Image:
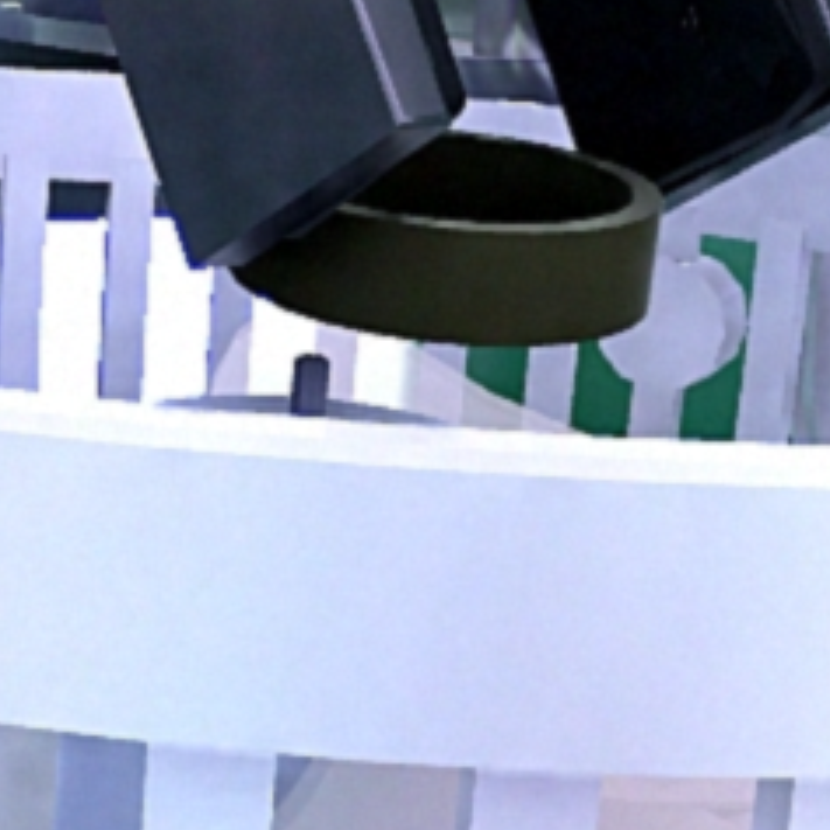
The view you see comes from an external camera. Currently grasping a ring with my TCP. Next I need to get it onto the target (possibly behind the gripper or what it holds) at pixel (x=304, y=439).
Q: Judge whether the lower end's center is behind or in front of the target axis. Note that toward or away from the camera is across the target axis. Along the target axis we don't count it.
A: Behind
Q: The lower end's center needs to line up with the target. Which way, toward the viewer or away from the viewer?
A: Toward
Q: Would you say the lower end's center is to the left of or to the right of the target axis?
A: Right
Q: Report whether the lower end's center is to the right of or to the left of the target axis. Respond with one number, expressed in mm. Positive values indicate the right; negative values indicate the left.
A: 8.0
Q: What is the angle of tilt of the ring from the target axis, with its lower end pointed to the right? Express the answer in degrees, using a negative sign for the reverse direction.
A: -1.1
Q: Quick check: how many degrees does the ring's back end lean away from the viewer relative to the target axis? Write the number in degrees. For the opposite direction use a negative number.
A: -7.2
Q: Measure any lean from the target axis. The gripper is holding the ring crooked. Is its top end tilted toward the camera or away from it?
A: toward
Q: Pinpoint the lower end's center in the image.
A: x=437, y=280
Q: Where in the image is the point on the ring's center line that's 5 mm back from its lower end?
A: x=444, y=209
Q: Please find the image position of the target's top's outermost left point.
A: x=89, y=421
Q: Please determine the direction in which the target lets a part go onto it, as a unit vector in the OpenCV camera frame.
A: [-0.07, 0.99, 0.15]
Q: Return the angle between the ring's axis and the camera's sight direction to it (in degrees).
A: 74.1
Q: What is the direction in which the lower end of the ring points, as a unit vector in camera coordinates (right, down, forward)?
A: [-0.08, 0.96, 0.28]
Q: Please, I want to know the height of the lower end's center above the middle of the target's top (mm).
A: 10.9
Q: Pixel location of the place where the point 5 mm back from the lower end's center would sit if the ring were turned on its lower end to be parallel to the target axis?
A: x=443, y=207
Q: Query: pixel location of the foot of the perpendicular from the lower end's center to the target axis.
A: x=316, y=279
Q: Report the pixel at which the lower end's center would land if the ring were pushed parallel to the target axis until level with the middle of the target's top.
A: x=423, y=436
